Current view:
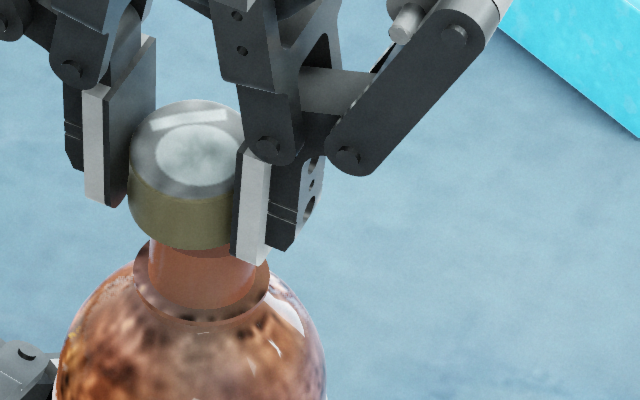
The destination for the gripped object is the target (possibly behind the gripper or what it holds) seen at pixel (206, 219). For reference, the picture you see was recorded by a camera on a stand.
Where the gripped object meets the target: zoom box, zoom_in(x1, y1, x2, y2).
zoom_in(90, 80, 330, 320)
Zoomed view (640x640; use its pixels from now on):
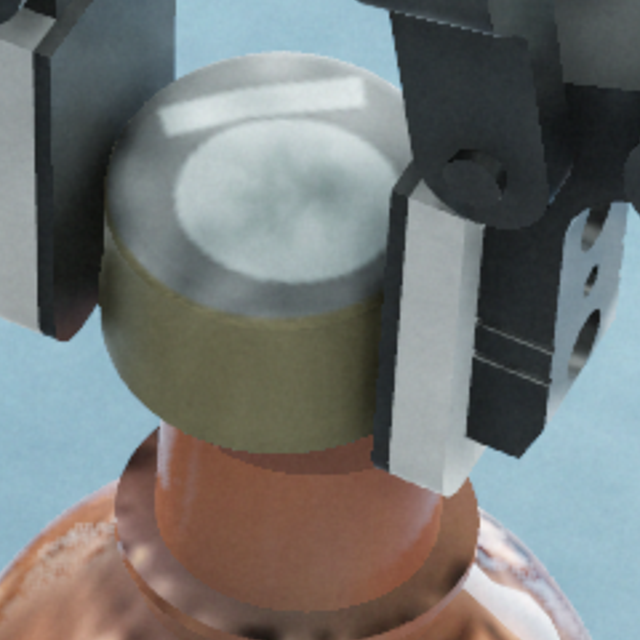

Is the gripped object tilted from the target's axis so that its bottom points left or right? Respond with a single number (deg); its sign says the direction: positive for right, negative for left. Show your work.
Bottom at (281, 311)
10 mm back along its center line: (279, 238)
If it were straight, that would be at (287, 225)
The difference has a component of 6.9 px left
At about 11.9 px/mm, that's 6.9 / 11.9 = 0.6 mm
Its upper end leans asin(0.6 / 10) = 3° that way, so its bottom points right
=> 3

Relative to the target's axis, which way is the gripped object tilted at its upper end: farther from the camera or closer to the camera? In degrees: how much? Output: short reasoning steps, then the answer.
If it were straight, the gripped object would be seen about 47° from end-on
It's seen about 38° from end-on
Its upper end leans 47 - 38 = 9° closer to the camera, so its bottom points farther from the camera
=> 9° closer

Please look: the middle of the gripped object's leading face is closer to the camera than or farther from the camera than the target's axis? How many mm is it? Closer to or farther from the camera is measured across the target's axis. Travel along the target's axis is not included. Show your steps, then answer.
Bottom at (281, 311), target at (309, 372)
Gap along the axis ≈ 5.9 mm
Pushed straight on, it lands at (277, 361)
Its miss has a component of 9.2 px farther from the camera
Scale that way ≈ 8.06 px/mm
Offset = 9.2 / 8.06 = 1.1 mm
=> 1.1 mm farther
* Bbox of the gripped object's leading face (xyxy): [100, 171, 461, 456]
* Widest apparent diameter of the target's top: 292 px
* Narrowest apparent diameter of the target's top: 201 px
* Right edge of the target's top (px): (456, 384)
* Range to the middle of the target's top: 56.0 cm
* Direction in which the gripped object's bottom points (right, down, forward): [-0.03, 0.61, 0.79]
